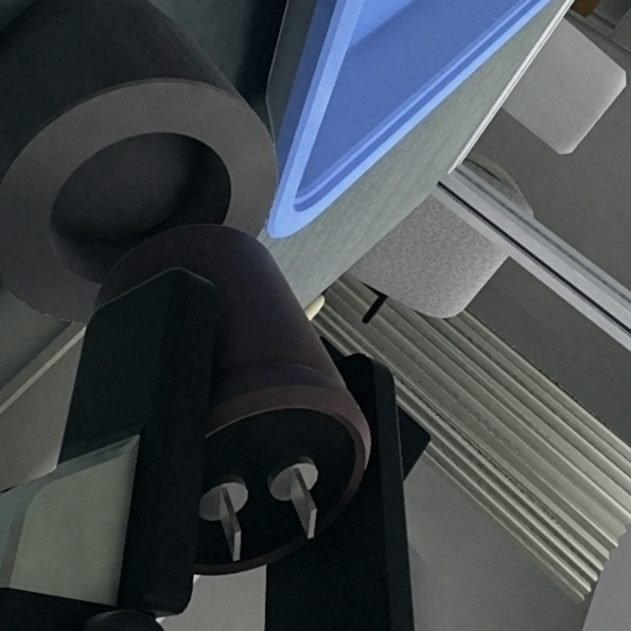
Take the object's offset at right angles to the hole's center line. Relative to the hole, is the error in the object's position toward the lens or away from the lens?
Away from the lens

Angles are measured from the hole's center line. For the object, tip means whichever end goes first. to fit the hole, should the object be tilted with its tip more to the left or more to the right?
left

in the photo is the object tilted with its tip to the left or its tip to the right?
right

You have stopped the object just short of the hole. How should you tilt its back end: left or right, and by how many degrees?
Right, 4°

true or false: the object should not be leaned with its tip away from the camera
true

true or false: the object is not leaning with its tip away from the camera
false

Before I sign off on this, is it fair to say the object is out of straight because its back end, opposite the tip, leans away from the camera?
No
